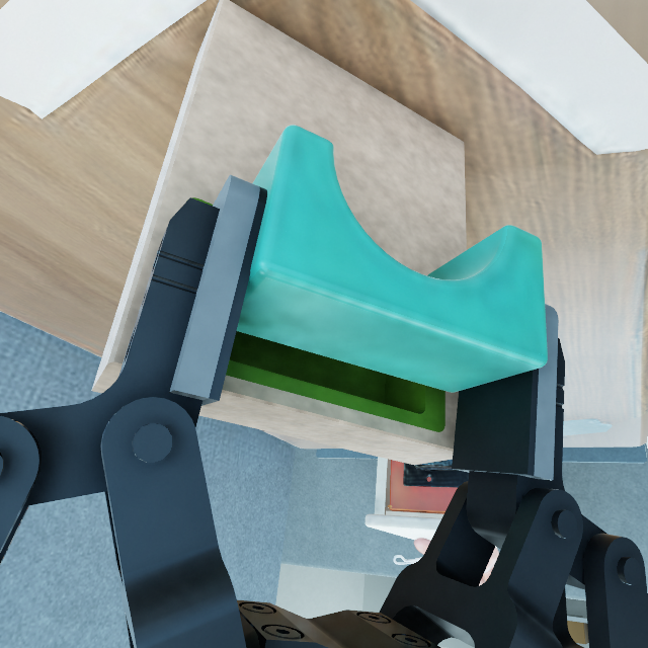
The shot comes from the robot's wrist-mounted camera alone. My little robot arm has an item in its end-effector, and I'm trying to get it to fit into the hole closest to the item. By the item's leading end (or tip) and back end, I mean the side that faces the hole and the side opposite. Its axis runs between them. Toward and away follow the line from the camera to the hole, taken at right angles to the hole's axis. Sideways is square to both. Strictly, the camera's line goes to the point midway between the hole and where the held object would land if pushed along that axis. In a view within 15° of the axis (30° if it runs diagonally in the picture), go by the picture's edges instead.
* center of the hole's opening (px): (324, 321)
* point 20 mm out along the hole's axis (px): (374, 289)
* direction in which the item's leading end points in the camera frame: [-0.44, 0.30, 0.85]
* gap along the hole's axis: 0.0058 m
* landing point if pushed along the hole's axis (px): (337, 312)
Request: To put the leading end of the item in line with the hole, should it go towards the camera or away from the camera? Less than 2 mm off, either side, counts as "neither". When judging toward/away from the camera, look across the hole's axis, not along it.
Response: towards
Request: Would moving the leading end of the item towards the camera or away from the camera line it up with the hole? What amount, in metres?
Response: towards, 0.0047 m
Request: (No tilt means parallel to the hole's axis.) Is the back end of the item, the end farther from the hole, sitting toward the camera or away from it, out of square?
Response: Toward the camera
